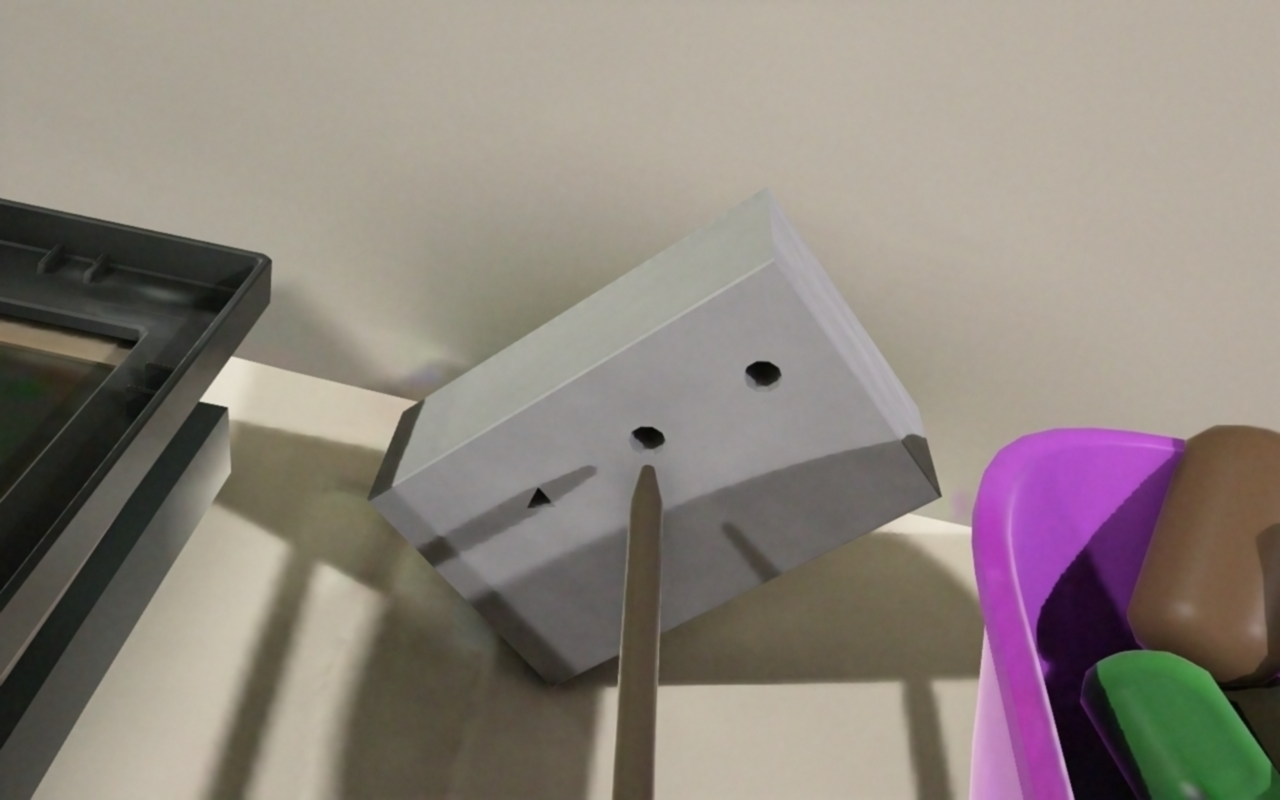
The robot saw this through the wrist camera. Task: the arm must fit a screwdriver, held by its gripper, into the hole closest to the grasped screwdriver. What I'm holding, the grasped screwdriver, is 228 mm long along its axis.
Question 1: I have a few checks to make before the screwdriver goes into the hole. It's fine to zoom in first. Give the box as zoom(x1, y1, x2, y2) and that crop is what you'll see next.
zoom(580, 380, 760, 560)
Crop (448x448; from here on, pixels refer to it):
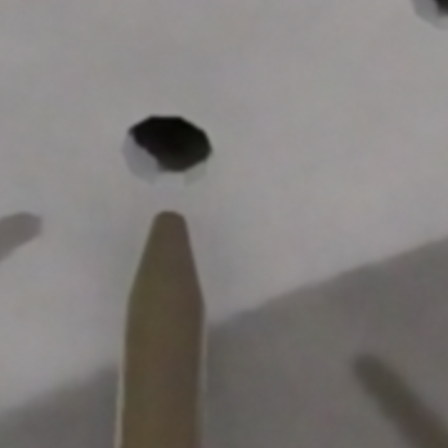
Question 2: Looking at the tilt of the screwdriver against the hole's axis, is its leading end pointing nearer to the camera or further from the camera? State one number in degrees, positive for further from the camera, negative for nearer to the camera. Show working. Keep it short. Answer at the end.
If it were straight, the screwdriver would be seen about 35° from end-on
It's seen about 39° from end-on
Its tail end leans 39 - 35 = 4° further from the camera, so its leading end points nearer to the camera
=> -4
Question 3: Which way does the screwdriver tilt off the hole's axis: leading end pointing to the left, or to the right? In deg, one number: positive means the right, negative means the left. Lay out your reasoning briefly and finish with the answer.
Leading end at (169, 224)
10 mm back along its center line: (165, 320)
If it were straight, that would be at (162, 313)
The difference has a component of 3.7 px to the right
At about 15.37 px/mm, that's 3.7 / 15.37 = 0.2 mm
Its tail end leans asin(0.2 / 10) = 1° that way, so its leading end points to the left
=> -1
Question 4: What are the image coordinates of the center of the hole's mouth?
(167, 152)
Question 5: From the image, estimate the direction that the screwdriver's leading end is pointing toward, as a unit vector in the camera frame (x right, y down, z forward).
[0.03, -0.58, 0.82]
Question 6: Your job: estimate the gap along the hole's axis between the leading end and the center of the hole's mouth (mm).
9.0
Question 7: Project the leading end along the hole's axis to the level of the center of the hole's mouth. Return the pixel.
(175, 150)
